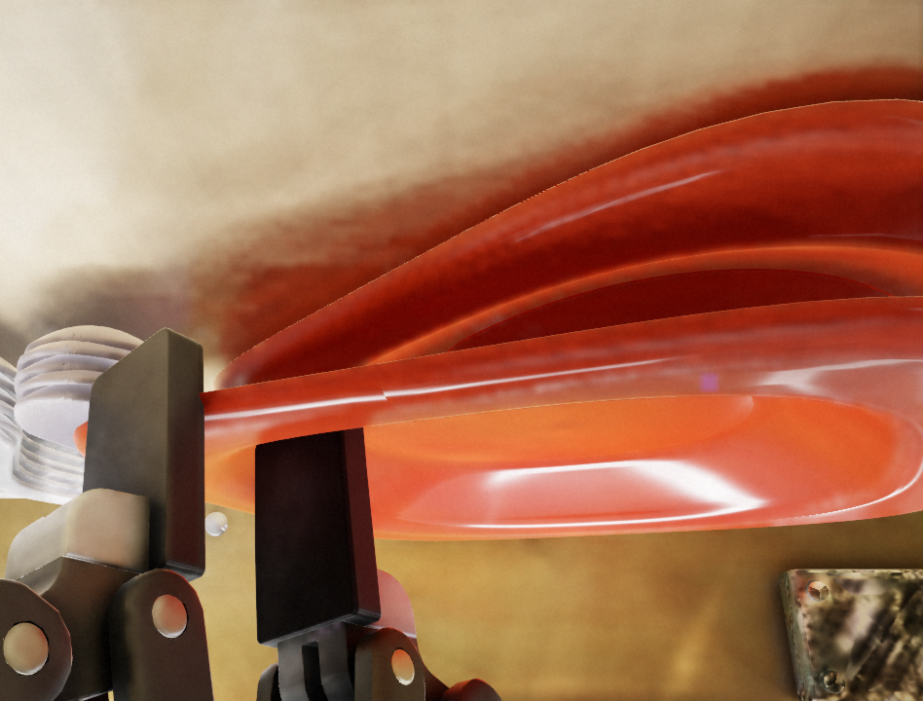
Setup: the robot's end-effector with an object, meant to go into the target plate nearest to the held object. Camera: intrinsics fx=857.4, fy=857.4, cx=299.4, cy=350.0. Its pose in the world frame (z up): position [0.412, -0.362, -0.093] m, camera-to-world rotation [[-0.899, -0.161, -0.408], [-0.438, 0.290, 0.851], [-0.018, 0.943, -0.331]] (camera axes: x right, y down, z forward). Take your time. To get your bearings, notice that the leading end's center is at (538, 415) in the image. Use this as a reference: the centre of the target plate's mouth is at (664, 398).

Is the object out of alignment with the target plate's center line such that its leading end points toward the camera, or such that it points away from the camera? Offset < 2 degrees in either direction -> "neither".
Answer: neither
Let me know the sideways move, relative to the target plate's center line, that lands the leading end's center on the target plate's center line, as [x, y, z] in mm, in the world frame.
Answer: [-23.1, -11.9, 0.0]
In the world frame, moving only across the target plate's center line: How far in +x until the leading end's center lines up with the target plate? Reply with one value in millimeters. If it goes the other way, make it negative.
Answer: -23
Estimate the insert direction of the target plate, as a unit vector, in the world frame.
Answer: [0.00, 0.00, -1.00]
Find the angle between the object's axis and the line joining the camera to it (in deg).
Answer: 75.3 degrees
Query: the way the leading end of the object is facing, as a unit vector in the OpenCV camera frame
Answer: [0.02, -0.94, 0.33]
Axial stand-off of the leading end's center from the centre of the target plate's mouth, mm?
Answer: 4 mm
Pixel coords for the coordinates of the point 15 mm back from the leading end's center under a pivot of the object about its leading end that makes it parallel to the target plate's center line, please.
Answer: (544, 488)
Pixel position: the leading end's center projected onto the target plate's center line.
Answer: (666, 416)
